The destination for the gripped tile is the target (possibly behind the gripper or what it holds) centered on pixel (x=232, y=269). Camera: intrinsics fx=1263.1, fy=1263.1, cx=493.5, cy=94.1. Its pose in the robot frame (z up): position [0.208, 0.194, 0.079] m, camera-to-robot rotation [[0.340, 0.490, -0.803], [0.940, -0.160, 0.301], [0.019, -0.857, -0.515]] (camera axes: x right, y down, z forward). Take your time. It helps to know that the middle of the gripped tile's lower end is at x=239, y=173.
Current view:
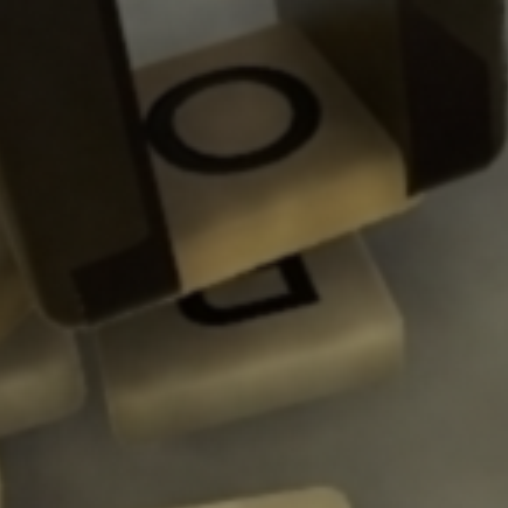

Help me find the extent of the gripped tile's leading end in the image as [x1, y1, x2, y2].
[58, 62, 434, 316]
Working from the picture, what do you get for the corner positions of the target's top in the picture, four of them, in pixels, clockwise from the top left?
x=71, y=219, x=331, y=167, x=411, y=324, x=105, y=400
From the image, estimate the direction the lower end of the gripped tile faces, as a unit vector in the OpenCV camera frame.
[0.03, 0.82, 0.58]
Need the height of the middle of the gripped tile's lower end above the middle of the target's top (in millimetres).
7 mm
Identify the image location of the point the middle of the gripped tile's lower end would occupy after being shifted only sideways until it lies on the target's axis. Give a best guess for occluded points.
x=222, y=185
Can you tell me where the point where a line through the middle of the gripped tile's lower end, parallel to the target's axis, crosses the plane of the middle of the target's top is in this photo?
x=248, y=257
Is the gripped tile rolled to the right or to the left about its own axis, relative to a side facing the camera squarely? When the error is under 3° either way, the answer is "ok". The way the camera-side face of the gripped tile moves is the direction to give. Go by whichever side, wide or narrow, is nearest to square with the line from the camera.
right
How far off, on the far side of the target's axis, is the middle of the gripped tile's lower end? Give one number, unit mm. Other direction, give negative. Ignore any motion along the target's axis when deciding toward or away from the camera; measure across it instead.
1
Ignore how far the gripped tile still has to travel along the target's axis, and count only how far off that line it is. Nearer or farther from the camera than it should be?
farther
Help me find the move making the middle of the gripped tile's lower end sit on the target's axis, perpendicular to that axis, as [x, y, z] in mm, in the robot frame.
[0.9, -1.3, 0.0]
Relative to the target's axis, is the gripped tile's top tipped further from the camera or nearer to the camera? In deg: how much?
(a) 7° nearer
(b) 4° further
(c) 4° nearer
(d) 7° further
c
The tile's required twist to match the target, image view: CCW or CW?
CW
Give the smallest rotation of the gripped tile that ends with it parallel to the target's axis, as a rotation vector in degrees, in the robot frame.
[-4, -3, 0]
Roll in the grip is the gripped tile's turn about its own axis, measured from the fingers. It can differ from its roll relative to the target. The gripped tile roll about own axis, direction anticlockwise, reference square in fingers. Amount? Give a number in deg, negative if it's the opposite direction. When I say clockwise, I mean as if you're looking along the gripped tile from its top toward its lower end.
1
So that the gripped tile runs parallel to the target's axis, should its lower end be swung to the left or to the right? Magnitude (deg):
left, 4°
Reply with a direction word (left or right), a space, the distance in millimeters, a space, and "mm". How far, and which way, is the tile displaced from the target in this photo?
right 1 mm
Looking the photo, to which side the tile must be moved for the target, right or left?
Left
